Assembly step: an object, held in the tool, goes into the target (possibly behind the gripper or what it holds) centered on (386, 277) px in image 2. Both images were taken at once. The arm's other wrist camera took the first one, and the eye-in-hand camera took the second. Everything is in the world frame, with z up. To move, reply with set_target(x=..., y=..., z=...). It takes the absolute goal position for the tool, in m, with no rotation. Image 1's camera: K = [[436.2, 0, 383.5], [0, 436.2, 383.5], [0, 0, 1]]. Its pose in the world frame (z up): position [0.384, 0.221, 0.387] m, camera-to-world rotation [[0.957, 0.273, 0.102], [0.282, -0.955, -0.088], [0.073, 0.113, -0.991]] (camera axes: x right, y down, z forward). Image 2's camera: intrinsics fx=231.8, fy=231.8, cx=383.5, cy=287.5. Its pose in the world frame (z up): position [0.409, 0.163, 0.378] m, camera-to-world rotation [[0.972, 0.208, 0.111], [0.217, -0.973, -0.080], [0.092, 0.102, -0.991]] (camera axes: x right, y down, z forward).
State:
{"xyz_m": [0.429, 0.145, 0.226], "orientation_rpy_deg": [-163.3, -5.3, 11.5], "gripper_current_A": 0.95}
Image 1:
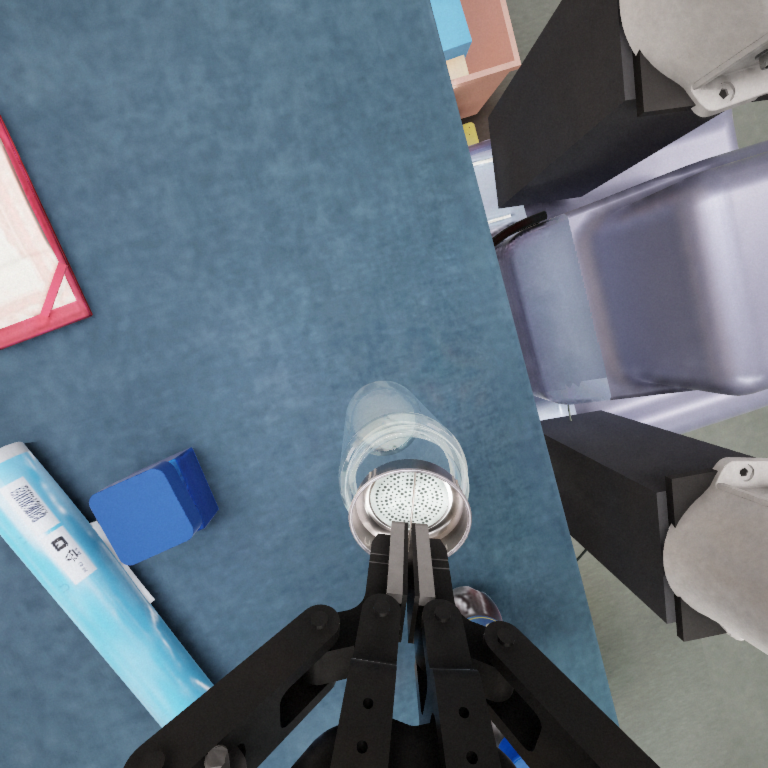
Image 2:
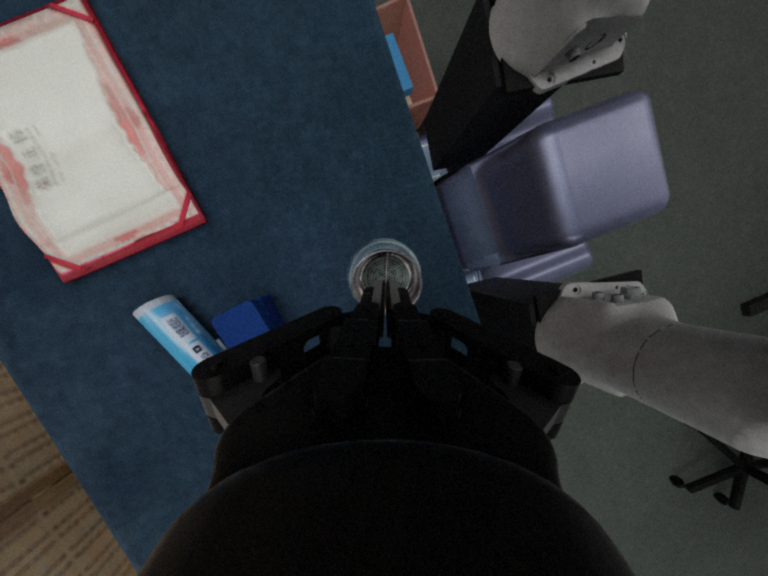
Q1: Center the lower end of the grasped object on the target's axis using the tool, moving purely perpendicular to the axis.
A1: set_target(x=0.430, y=0.145, z=0.226)
